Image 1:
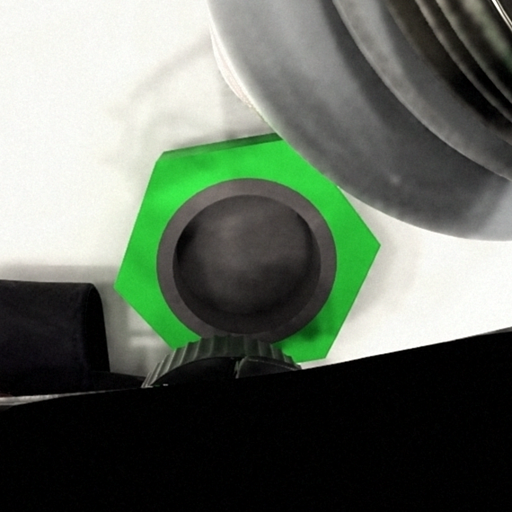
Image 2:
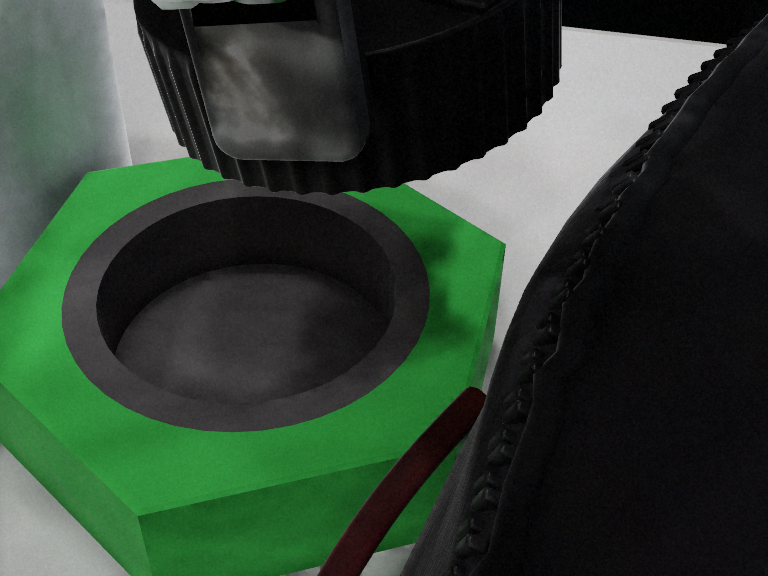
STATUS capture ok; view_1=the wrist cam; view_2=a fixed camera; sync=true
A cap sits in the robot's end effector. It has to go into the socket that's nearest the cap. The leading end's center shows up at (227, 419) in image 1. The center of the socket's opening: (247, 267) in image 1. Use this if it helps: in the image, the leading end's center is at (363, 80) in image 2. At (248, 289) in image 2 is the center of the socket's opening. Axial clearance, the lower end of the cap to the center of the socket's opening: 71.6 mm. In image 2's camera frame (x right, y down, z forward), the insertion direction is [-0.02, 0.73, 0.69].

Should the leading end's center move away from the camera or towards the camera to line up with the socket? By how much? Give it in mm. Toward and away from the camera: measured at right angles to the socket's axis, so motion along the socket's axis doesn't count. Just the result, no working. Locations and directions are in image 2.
24 mm away
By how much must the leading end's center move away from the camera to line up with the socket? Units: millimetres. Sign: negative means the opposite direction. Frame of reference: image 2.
+24
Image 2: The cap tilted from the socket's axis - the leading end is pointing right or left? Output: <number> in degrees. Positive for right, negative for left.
+8
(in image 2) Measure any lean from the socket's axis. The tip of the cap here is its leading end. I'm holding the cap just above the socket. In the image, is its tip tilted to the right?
Yes
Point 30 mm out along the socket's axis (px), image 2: (238, 188)
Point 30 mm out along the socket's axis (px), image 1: (250, 293)
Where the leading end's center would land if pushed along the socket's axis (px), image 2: (362, 359)
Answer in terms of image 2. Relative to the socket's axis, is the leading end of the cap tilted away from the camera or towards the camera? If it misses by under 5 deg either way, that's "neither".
neither
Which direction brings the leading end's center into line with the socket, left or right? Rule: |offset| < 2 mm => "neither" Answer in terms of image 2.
Left
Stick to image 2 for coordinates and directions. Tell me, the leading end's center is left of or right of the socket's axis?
Right
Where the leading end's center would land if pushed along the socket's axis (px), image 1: (226, 331)
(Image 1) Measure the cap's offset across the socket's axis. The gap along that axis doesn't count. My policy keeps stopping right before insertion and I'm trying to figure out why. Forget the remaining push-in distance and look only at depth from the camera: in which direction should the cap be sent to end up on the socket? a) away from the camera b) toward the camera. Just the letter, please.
b
